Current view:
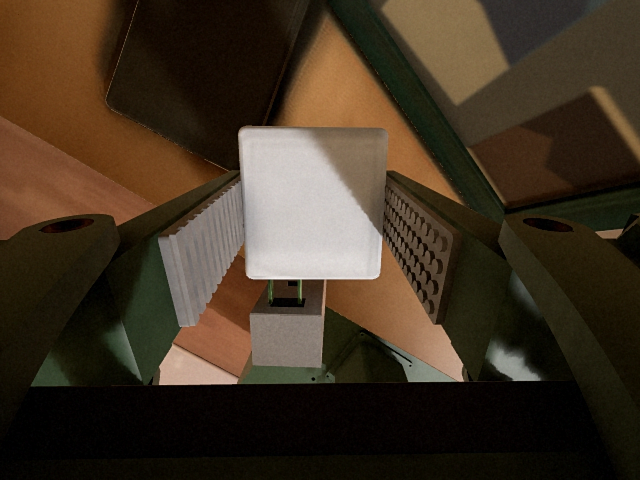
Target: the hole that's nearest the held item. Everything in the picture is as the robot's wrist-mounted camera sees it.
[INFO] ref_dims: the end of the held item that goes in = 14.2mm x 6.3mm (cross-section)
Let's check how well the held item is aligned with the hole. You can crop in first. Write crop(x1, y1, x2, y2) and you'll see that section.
crop(210, 180, 380, 350)
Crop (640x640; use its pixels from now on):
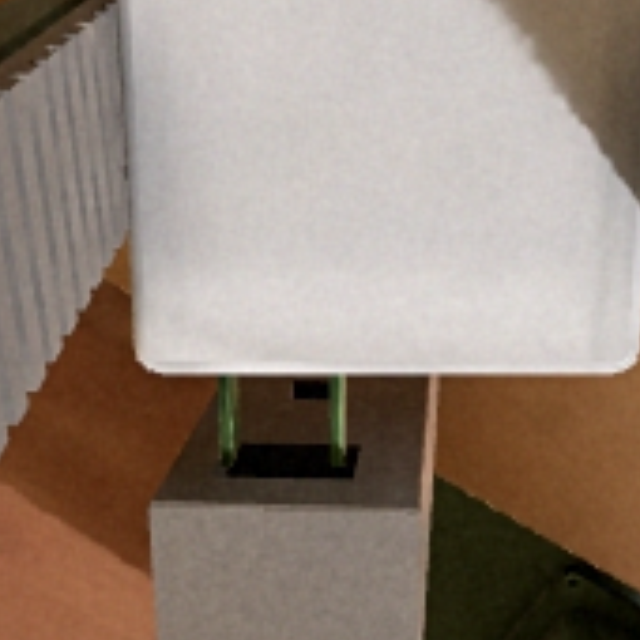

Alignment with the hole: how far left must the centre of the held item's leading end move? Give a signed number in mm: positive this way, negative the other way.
0

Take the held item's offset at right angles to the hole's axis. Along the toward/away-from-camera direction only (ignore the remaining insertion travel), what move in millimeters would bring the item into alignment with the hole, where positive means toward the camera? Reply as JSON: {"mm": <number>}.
{"mm": -3}

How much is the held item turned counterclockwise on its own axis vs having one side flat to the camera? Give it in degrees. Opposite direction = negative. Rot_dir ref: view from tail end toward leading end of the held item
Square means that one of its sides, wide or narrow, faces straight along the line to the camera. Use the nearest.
-6.2
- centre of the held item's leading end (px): (284, 456)
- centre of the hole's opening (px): (287, 460)
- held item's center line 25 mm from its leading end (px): (280, 251)
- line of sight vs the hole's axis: 63.7°
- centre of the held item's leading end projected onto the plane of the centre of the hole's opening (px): (284, 470)
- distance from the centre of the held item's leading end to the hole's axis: 3 mm
